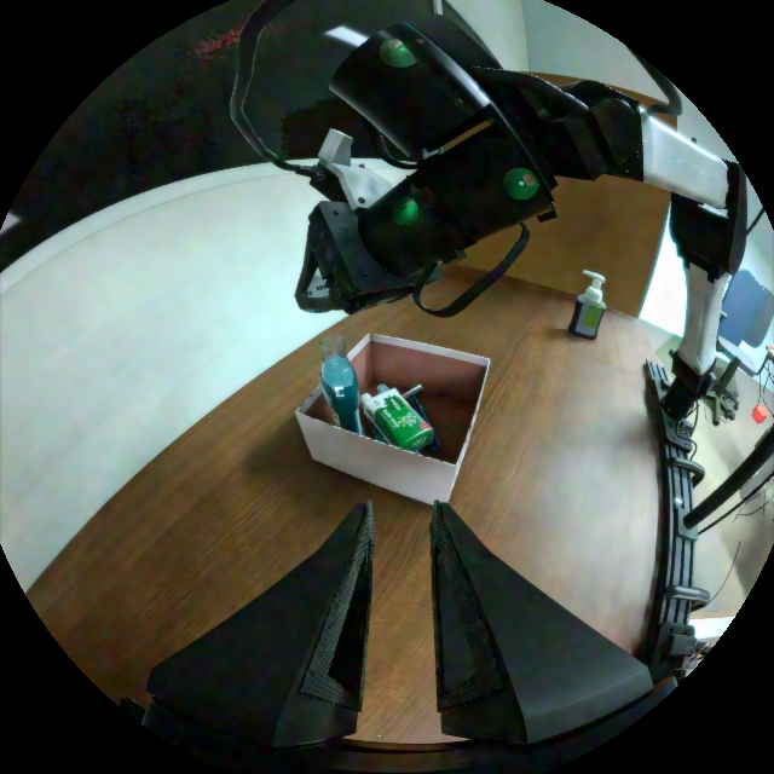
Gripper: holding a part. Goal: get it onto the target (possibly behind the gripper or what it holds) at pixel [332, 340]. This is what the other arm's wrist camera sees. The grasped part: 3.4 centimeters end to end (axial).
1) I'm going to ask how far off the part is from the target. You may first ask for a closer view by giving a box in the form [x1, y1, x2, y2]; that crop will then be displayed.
[250, 240, 380, 370]
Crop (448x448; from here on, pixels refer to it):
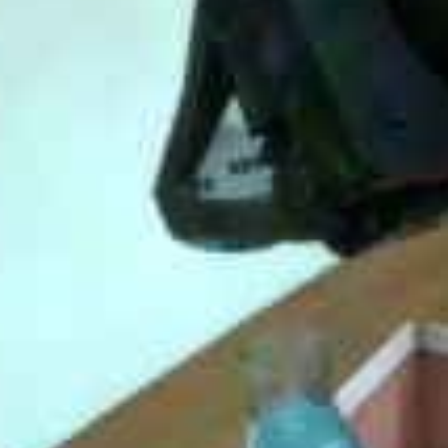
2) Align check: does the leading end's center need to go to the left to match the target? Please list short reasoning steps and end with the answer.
Leading end at [230, 234], target at [283, 346]
Gap along the axis ≈ 39.0 mm
Pushed straight on, it lands at [252, 356]
Its miss has a component of 31.5 px to the left
Scale that way ≈ 3.46 px/mm
Offset = 31.5 / 3.46 = 9.1 mm
Final answer: No
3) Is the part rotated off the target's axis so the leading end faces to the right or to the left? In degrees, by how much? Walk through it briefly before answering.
Leading end at [230, 234]
30 mm back along its center line: [235, 126]
If it were straight, that would be at [213, 130]
The difference has a component of 22.5 px to the right
At about 3.92 px/mm, that's 22.5 / 3.92 = 5.7 mm
Its rear end leans asin(5.7 / 30) = 11° that way, so its leading end points to the left
Final answer: 11 degrees left
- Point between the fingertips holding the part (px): [220, 211]
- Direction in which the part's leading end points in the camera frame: [-0.13, 0.83, 0.54]
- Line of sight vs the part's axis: 72 degrees
